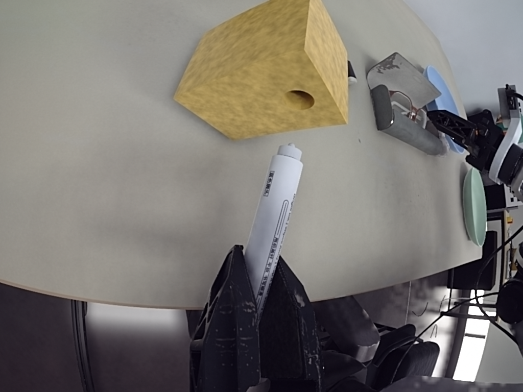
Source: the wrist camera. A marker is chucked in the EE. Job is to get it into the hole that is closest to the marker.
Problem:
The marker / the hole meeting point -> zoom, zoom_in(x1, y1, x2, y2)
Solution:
zoom_in(130, 10, 410, 290)
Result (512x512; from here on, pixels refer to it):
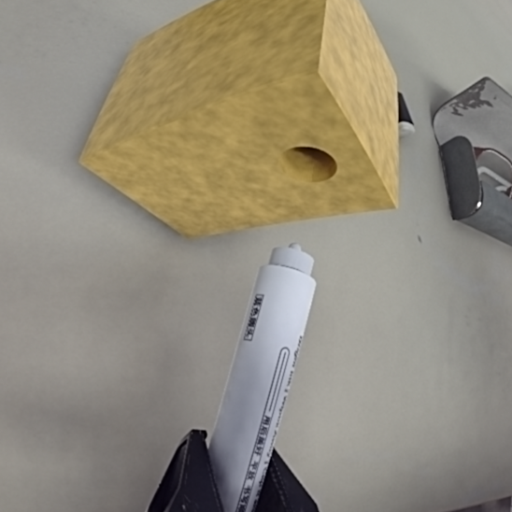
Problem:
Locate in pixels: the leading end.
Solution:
(296, 243)
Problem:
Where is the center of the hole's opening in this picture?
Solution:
(307, 165)
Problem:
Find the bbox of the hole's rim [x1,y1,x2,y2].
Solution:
[278, 146, 337, 182]
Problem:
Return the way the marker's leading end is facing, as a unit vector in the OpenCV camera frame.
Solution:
[0.27, -0.96, 0.11]
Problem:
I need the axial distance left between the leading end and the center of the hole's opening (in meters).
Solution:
0.0251 m
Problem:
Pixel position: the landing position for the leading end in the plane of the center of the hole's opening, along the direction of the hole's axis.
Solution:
(308, 157)
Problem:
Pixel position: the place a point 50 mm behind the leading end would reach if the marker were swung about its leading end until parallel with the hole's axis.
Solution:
(259, 467)
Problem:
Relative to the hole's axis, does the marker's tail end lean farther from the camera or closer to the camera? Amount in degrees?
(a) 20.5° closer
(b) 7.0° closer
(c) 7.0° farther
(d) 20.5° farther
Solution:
c
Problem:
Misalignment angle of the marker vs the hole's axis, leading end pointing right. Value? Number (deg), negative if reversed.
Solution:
5.7
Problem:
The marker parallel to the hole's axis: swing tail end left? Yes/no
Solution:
No
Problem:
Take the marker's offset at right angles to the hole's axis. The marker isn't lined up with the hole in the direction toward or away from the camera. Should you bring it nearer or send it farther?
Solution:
Farther
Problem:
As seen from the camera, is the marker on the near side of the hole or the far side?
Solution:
near
